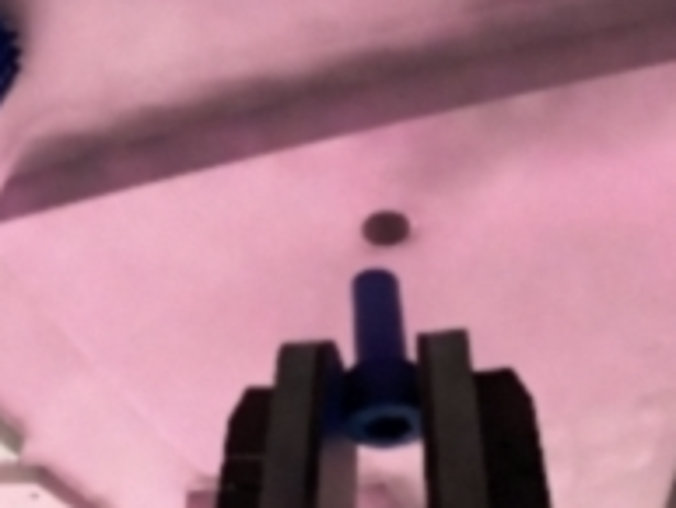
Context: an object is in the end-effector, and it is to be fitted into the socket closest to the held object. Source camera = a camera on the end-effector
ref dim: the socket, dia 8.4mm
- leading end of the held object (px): [375, 283]
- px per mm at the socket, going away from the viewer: 4.1
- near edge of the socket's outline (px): [385, 211]
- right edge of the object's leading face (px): [399, 280]
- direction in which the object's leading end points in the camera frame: [-0.10, -0.62, 0.78]
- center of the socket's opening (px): [386, 229]
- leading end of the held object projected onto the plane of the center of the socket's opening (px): [371, 229]
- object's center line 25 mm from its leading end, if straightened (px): [386, 419]
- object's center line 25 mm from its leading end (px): [386, 417]
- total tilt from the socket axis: 1 degree
